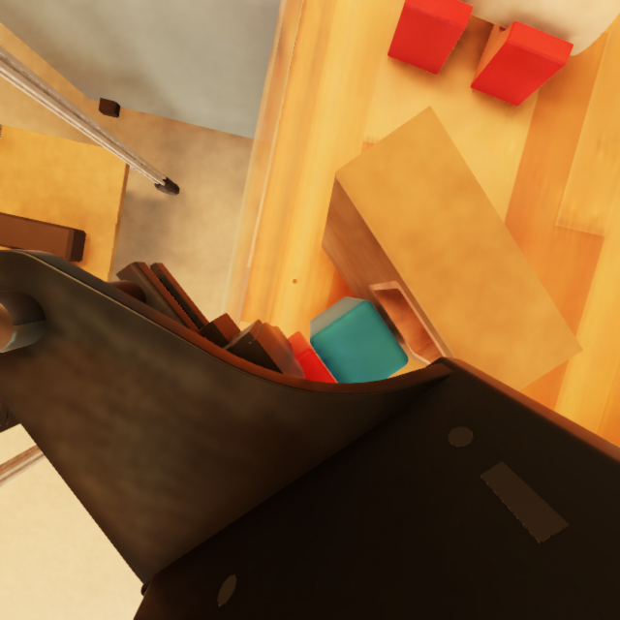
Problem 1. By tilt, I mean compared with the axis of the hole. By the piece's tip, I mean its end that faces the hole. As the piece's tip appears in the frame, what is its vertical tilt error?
Tip tilted up
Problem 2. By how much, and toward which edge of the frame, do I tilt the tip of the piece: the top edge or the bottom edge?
4° toward the bottom edge
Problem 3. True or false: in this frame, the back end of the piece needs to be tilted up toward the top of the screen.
True
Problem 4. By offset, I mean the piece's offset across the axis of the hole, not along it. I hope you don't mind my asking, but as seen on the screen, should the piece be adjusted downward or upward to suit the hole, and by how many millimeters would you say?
Downward, 2.4 mm
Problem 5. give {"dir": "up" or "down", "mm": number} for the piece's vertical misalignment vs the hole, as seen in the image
{"dir": "up", "mm": 2.4}
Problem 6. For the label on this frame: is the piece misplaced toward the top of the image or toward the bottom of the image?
Top
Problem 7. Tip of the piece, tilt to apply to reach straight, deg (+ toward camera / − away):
5°
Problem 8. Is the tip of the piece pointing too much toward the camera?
No
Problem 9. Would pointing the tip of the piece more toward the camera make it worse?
No
